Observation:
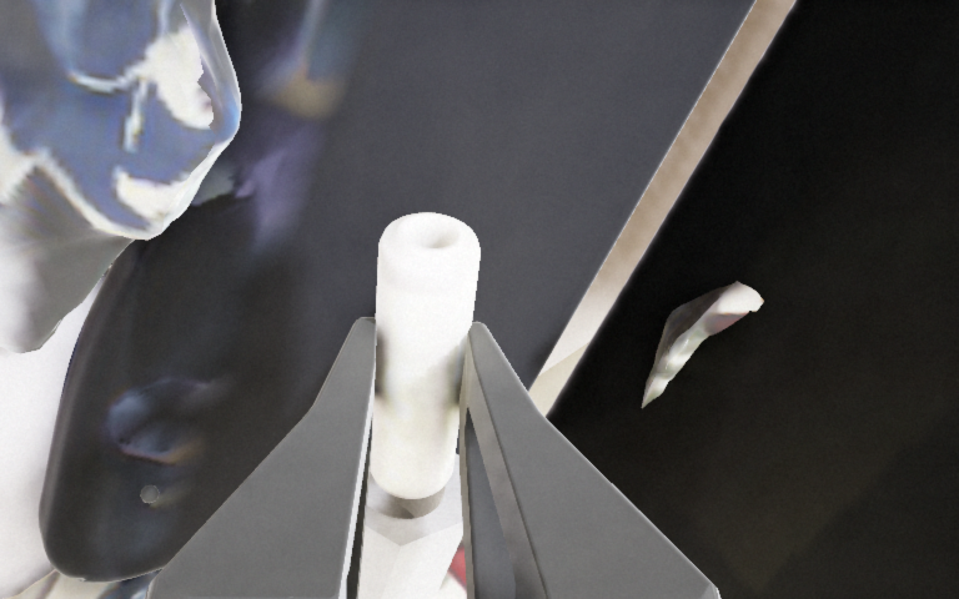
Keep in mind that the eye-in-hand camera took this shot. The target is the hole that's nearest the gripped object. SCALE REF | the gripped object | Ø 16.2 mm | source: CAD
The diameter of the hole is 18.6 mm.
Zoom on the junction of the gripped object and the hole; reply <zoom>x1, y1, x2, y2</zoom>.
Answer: <zoom>160, 189, 570, 599</zoom>
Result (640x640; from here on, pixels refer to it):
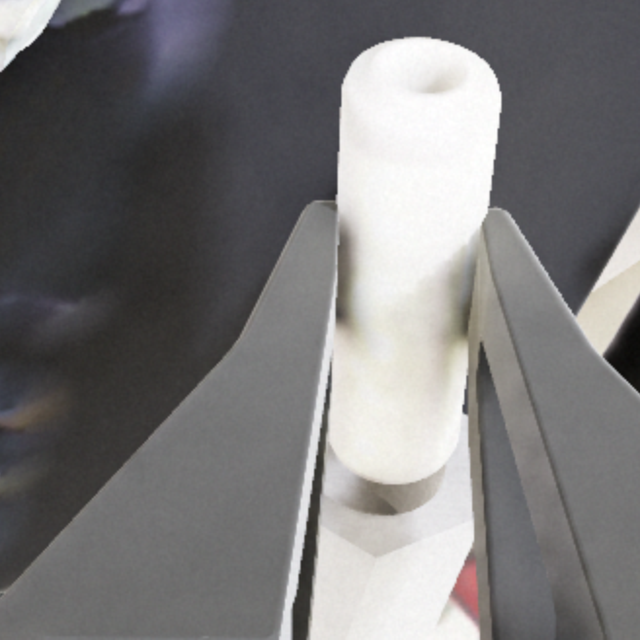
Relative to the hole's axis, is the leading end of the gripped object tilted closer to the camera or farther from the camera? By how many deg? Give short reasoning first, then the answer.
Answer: If it were straight, the gripped object would be seen about 42° from end-on
It's seen about 40° from end-on
Its rear end leans 42 - 40 = 2° closer to the camera, so its leading end points farther from the camera
Answer: farther, 2°
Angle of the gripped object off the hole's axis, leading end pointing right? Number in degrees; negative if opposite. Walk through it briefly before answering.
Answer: Leading end at (391, 443)
50 mm back along its center line: (418, 131)
If it were straight, that would be at (502, 142)
The difference has a component of 82.7 px left
At about 9.57 px/mm, that's 82.7 / 9.57 = 8.6 mm
Its rear end leans asin(8.6 / 50) = 10° that way, so its leading end points right
Answer: 10
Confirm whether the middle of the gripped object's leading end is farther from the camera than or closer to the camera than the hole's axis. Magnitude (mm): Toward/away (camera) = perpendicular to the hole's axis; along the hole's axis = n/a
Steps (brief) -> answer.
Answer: Leading end at (391, 443), hole at (373, 454)
Gap along the axis ≈ 2.5 mm
Pushed straight in, it lands at (387, 456)
Its miss has a component of 2.3 px farther from the camera
Scale that way ≈ 6.12 px/mm
Offset = 2.3 / 6.12 = 0.4 mm
Answer: farther, 0.4 mm
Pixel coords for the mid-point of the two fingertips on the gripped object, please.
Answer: (404, 242)
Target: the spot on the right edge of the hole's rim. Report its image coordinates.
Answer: (443, 479)
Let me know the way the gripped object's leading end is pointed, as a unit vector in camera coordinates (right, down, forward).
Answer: [-0.10, 0.76, 0.64]
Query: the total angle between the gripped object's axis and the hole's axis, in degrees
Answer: 10°
